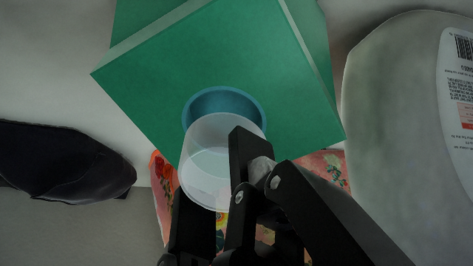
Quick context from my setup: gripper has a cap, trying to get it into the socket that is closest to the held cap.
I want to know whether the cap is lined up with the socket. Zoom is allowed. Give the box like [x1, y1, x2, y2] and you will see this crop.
[130, 20, 320, 210]
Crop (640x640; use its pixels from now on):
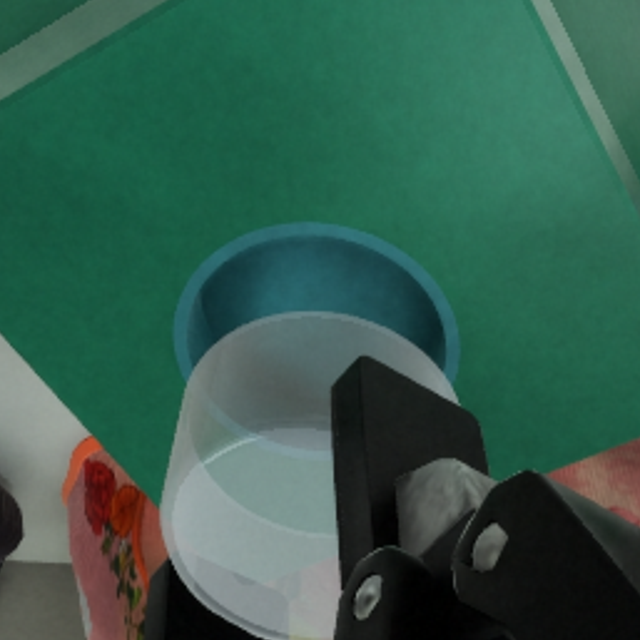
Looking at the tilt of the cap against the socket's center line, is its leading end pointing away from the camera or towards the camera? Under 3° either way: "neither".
neither
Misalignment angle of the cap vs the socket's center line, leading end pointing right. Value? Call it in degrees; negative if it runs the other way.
1
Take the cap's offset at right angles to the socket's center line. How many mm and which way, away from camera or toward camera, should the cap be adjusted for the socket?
4.6 mm away from the camera.
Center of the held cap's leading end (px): (322, 431)
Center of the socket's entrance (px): (316, 350)
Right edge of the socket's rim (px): (447, 364)
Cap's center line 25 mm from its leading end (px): (308, 539)
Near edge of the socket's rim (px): (328, 235)
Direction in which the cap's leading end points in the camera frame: [0.06, -0.58, 0.81]
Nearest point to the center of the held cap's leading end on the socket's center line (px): (304, 451)
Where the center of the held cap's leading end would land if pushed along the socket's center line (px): (333, 331)
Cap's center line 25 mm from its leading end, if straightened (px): (311, 543)
